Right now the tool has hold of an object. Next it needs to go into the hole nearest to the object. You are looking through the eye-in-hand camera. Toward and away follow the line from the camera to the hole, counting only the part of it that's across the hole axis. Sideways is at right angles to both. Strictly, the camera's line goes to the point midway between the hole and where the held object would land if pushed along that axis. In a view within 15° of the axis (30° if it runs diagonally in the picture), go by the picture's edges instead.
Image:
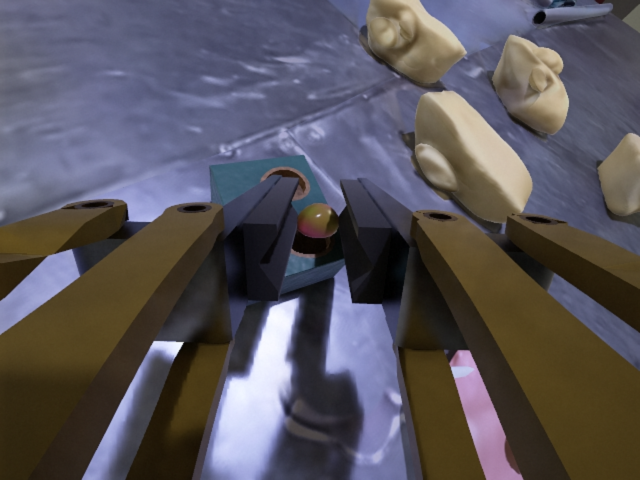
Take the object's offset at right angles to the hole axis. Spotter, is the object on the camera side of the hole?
No
